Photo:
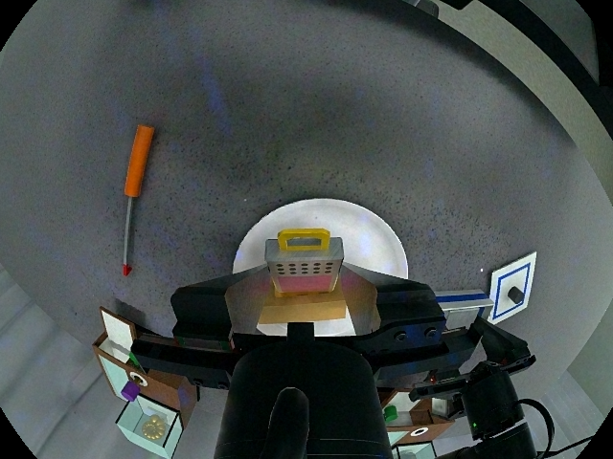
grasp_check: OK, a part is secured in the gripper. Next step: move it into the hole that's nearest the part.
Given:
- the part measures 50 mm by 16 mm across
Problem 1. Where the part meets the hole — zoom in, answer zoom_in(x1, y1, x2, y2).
zoom_in(230, 200, 370, 340)
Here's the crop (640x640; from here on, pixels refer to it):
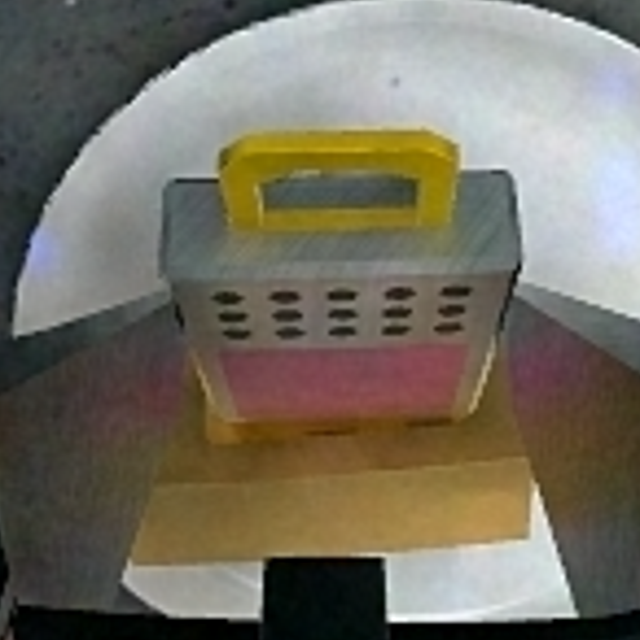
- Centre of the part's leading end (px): (344, 383)
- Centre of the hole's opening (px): (332, 394)
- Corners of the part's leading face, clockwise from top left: (216, 348), (469, 340), (475, 416), (215, 424)
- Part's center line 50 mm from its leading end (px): (341, 278)
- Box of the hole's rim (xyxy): [204, 344, 466, 443]
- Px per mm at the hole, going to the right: 5.1
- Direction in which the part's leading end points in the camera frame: [0.00, 0.52, 0.85]
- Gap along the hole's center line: 0.0049 m
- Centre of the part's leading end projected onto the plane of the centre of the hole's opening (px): (347, 393)
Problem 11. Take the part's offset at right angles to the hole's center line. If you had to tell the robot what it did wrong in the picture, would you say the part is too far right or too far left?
I'd say it's too far right.
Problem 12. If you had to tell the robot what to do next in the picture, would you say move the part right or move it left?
I'd say move it left.
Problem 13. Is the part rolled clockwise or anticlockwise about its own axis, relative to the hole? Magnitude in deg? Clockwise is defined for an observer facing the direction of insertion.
Clockwise, 1°
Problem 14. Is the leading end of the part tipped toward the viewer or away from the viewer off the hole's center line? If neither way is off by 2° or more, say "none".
Away
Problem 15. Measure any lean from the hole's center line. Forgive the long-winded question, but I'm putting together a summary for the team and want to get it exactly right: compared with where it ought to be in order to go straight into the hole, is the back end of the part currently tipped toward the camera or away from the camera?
Toward
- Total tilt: 10°
